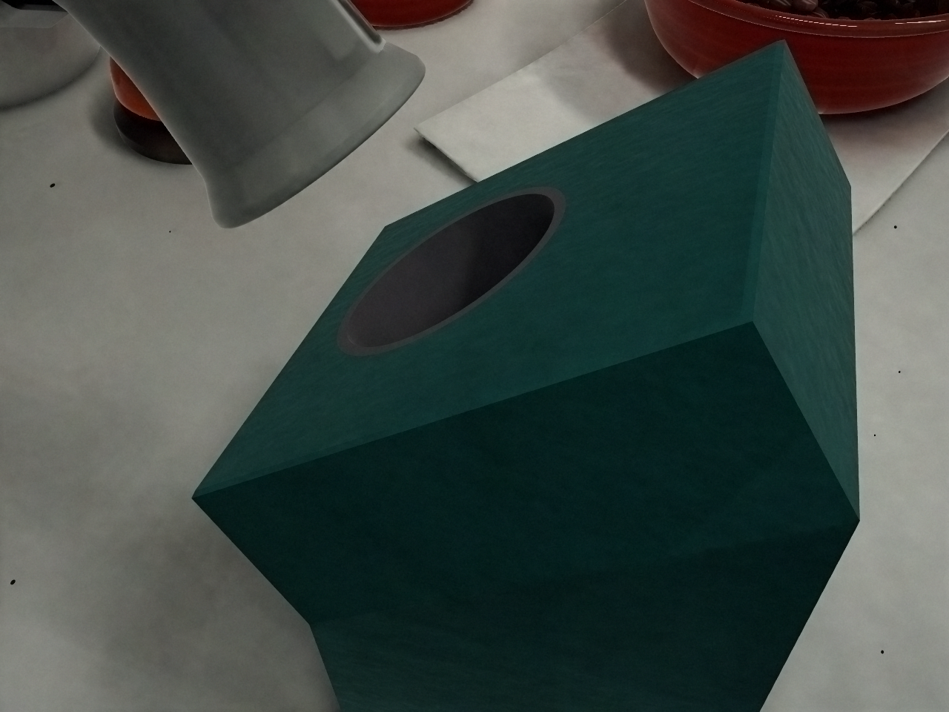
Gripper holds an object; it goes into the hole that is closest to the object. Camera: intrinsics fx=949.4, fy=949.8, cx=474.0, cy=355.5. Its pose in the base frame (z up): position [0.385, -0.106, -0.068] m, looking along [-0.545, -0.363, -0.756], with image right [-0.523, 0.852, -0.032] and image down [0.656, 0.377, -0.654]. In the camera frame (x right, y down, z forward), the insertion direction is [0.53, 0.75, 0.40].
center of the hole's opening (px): (447,267)
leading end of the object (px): (323,147)
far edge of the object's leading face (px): (314,132)
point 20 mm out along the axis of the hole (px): (387,178)
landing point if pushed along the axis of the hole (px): (422,288)

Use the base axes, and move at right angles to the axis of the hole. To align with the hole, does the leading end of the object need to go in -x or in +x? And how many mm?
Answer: -x, 6 mm

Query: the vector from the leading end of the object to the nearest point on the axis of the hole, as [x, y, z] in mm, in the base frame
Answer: [-6.2, 1.7, 1.2]

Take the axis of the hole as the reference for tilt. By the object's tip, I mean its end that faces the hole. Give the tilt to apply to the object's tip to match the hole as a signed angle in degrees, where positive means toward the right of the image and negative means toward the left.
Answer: -3°

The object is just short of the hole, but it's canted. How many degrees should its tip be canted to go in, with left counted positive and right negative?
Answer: +3°

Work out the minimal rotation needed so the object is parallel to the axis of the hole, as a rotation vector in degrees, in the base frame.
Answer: [-1, -2, -1]

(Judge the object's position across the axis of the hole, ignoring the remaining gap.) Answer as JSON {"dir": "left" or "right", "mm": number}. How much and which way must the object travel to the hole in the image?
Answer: {"dir": "right", "mm": 6}

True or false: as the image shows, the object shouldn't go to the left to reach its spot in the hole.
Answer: True

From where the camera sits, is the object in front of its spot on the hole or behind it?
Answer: in front

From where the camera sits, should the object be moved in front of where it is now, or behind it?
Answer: behind
